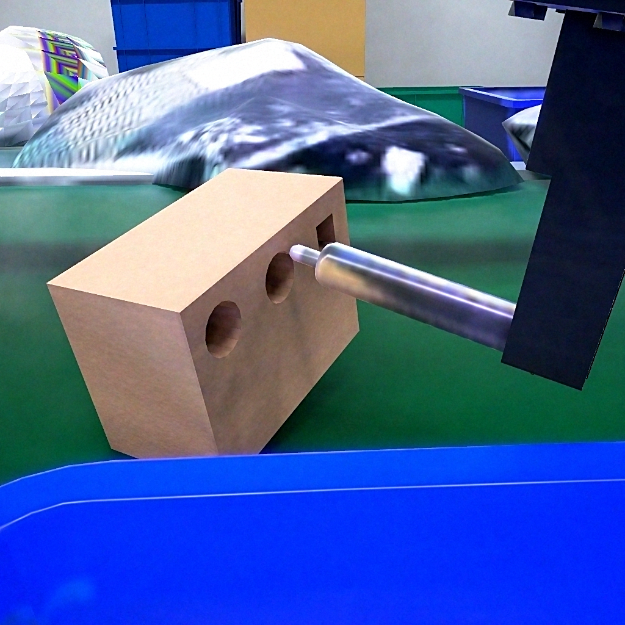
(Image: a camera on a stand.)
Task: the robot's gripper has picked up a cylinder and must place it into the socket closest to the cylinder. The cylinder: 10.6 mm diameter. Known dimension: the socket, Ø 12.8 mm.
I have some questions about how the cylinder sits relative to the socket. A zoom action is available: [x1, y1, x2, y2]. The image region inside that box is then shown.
[220, 160, 450, 390]
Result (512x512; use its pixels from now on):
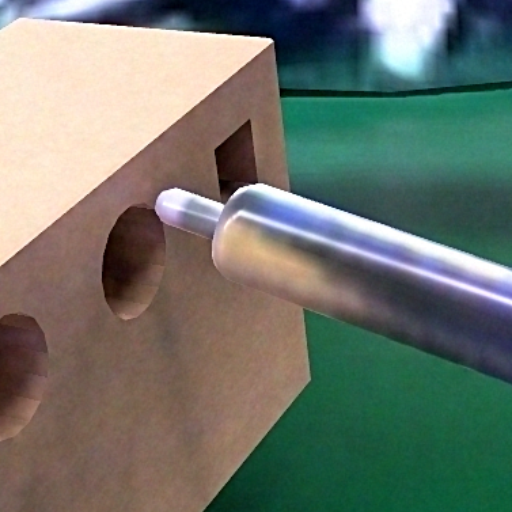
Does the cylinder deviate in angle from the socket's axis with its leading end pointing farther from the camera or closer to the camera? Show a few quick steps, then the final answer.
If it were straight, the cylinder would be seen about 59° from end-on
It's seen about 64° from end-on
Its back end leans 64 - 59 = 5° farther from the camera, so its leading end points closer to the camera
Answer: closer
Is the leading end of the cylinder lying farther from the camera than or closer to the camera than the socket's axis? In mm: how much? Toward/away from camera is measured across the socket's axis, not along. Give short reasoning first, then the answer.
Leading end at x=161, y=202, socket at x=134, y=261
Gap along the axis ≈ 2.2 mm
Pushed straight in, it lands at x=144, y=199
Its miss has a component of 0.2 px farther from the camera
Scale that way ≈ 4.82 px/mm
Offset = 0.2 / 4.82 = 0.0 mm
Answer: 0.0 mm
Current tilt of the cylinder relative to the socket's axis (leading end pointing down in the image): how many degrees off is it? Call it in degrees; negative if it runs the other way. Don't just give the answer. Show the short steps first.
Leading end at x=161, y=202
30 mm back along its center line: x=414, y=292
If it were straight, that would be at x=419, y=240
The difference has a component of 51.6 px down in the image
At about 10.06 px/mm, that's 51.6 / 10.06 = 5.1 mm
Its back end leans asin(5.1 / 30) = 10° that way, so its leading end points up in the image
Answer: -10
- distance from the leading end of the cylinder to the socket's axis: 6.8 mm
